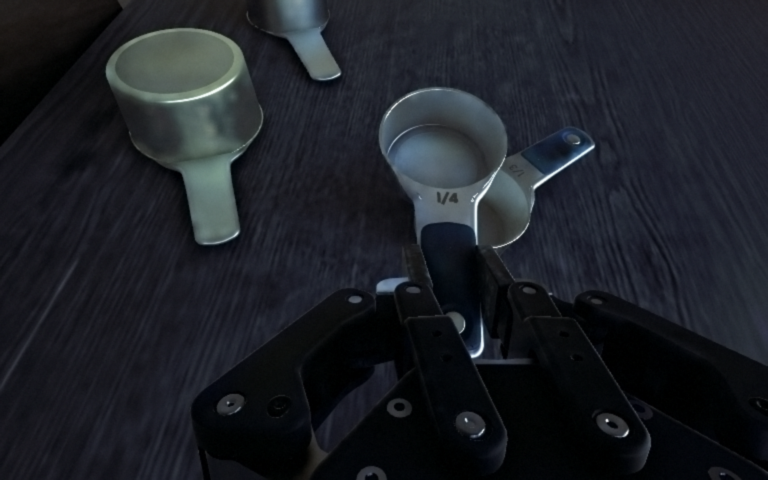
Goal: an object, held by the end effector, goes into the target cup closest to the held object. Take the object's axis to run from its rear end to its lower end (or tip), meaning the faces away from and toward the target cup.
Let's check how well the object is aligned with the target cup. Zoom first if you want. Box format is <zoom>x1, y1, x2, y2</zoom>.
<zoom>310, 10, 630, 330</zoom>
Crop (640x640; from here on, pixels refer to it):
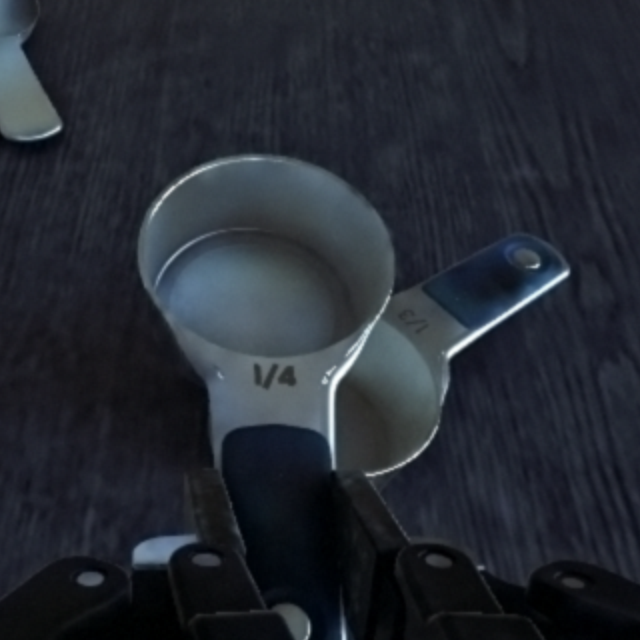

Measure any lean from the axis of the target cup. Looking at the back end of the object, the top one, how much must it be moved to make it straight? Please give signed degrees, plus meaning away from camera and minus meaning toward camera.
+10.4°

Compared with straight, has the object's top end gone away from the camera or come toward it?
Toward

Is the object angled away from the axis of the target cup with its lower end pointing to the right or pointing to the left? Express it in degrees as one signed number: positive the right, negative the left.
0.1

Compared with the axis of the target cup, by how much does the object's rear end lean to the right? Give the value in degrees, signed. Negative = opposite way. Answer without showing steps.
-0.1
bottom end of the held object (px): (251, 312)
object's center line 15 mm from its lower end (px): (260, 277)
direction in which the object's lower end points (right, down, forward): [-0.02, 0.41, 0.91]
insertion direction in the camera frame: [-0.09, 0.55, 0.83]
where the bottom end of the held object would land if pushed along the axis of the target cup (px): (238, 358)
